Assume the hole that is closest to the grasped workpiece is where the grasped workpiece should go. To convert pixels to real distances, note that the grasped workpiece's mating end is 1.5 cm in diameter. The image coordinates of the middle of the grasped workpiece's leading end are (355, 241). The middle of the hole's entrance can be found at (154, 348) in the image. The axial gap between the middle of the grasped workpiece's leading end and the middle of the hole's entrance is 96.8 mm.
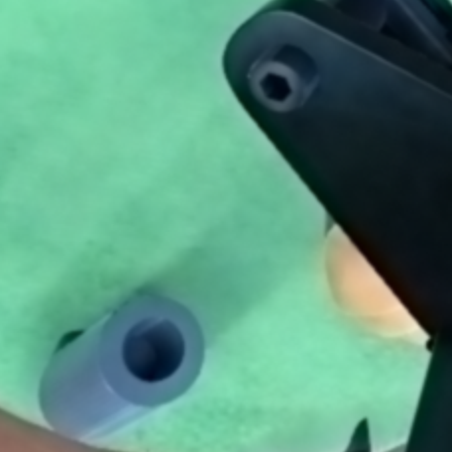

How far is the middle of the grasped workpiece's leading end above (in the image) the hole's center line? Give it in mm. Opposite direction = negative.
-3.2
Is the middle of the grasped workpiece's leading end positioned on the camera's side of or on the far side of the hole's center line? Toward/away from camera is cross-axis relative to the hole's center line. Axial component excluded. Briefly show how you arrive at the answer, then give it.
Leading end at (355, 241), hole at (154, 348)
Gap along the axis ≈ 96.8 mm
Pushed straight in, it lands at (150, 363)
Its miss has a component of 10.2 px towards the camera
Scale that way ≈ 3.59 px/mm
Offset = 10.2 / 3.59 = 2.8 mm
Answer: camera's side
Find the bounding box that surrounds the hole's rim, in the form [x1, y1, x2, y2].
[122, 317, 184, 381]
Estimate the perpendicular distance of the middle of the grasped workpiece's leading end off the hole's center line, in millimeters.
4.3
